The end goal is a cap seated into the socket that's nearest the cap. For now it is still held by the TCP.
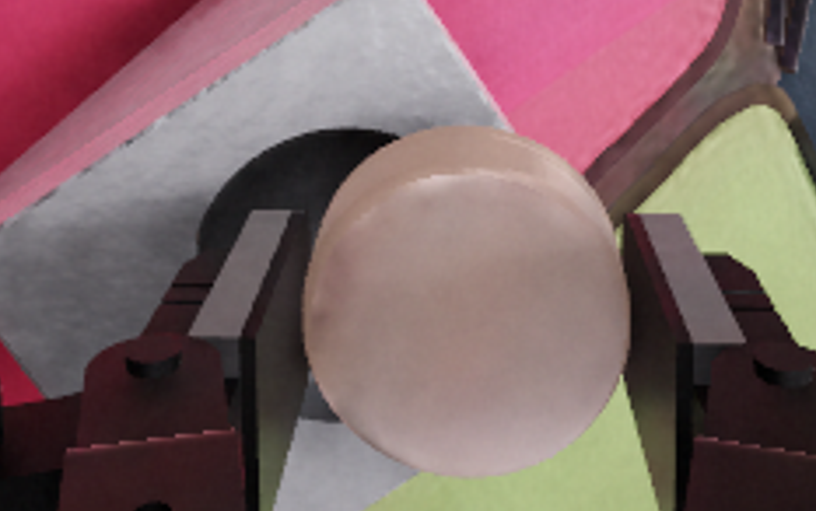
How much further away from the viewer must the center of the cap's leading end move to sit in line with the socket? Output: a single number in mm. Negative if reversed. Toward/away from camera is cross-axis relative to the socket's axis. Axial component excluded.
0.1
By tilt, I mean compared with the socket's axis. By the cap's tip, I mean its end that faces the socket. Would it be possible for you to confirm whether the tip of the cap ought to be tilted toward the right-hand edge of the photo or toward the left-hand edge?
It ought to be tilted toward the left-hand edge.
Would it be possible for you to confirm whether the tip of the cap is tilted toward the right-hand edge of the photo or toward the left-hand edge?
It is tilted toward the right-hand edge.
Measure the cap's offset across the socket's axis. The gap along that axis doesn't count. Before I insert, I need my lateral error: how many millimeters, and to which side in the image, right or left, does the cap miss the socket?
16.2 mm, right
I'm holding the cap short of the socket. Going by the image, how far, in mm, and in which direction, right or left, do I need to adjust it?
16.2 mm, left
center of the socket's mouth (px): x=344, y=277
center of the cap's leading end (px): x=466, y=272
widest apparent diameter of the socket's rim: 309 px
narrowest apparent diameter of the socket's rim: 292 px
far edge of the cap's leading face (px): x=488, y=415
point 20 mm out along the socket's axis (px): x=347, y=346
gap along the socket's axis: 5.3 mm
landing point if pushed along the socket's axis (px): x=461, y=256
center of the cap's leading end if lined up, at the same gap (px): x=345, y=293
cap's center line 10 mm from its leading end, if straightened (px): x=475, y=305
